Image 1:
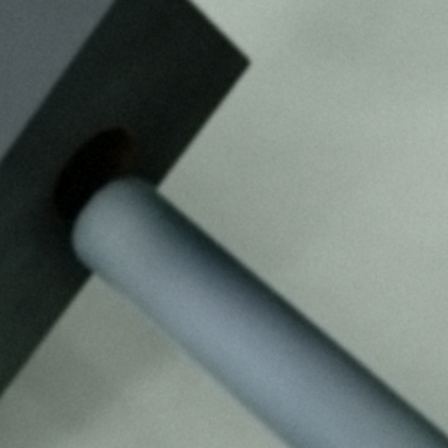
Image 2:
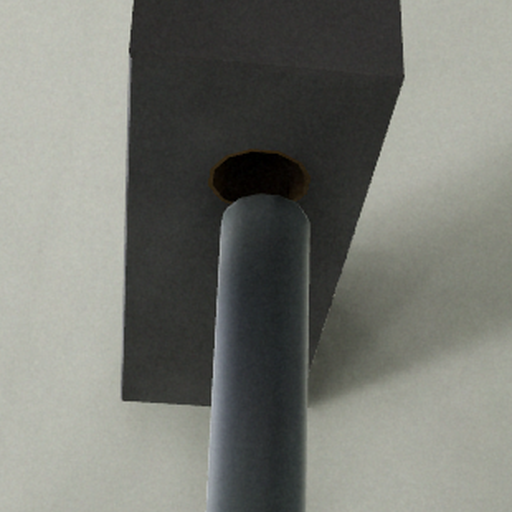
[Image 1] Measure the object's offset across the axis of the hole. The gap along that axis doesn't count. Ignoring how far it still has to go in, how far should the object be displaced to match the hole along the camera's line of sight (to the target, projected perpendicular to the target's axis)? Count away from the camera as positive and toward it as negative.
-1 mm

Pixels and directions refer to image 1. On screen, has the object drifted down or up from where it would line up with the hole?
Down

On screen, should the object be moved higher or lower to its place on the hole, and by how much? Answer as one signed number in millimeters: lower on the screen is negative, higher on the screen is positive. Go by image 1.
+2 mm

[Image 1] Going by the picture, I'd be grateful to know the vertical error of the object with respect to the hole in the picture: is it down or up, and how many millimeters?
Down, 2 mm
